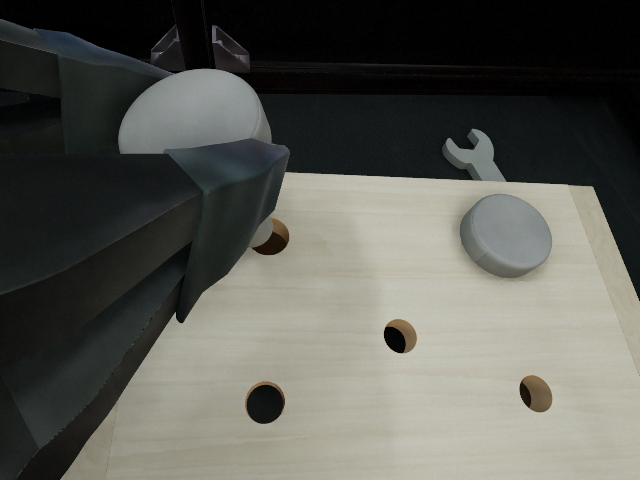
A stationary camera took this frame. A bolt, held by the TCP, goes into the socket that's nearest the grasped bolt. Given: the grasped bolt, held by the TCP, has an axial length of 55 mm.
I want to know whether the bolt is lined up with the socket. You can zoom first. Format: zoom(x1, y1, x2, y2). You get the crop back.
zoom(190, 170, 320, 300)
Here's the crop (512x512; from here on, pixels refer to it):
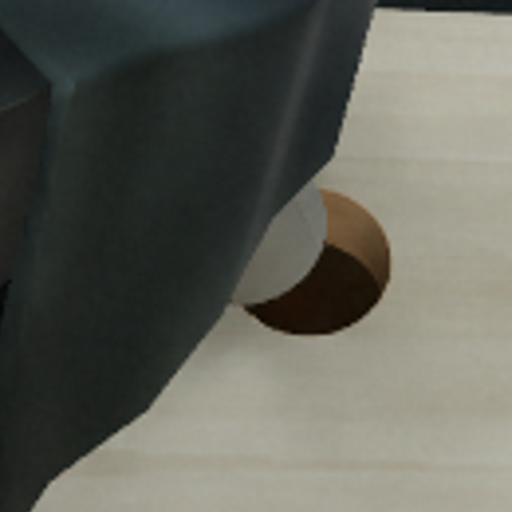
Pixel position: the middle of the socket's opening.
[308, 260]
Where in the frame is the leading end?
[249, 233]
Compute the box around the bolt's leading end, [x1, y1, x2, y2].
[170, 163, 328, 307]
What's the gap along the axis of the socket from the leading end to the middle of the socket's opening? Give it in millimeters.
10.6 mm
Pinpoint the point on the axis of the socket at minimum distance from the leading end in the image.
[310, 208]
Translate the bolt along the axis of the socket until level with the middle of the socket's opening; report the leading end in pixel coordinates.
[251, 284]
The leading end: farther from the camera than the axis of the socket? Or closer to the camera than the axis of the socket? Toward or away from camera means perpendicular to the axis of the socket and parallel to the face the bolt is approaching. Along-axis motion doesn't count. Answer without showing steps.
Closer
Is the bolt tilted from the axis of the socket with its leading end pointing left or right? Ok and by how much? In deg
Right, 14°
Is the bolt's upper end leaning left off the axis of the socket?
Yes
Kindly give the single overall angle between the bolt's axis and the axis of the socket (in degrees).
14°
